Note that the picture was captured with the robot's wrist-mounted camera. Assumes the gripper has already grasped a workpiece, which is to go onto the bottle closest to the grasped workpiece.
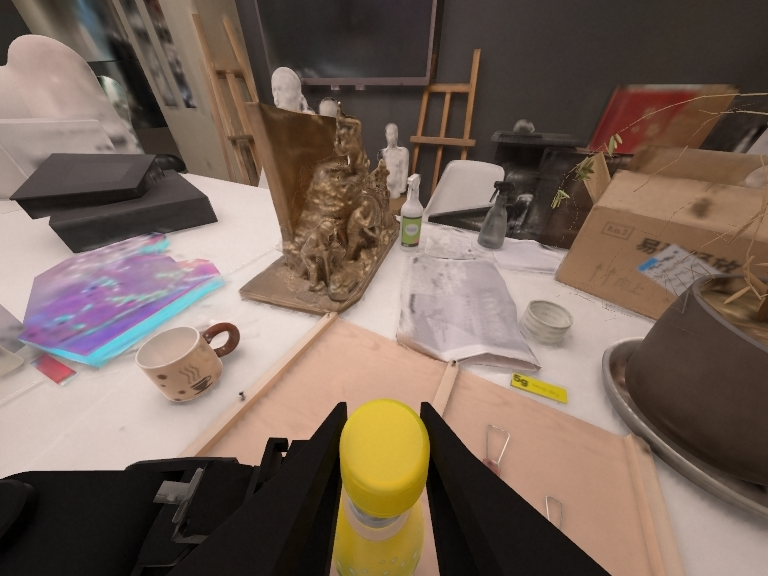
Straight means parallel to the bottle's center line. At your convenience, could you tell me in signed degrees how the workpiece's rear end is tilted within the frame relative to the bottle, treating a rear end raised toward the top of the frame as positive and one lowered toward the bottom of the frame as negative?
+6°
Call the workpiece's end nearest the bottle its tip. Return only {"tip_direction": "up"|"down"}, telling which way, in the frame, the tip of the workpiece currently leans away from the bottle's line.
{"tip_direction": "down"}
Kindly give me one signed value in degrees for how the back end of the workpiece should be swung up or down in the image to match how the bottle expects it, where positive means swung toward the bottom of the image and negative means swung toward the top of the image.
+6°
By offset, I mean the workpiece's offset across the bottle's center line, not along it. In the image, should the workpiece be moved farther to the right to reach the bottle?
No
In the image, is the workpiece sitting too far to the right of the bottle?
Yes
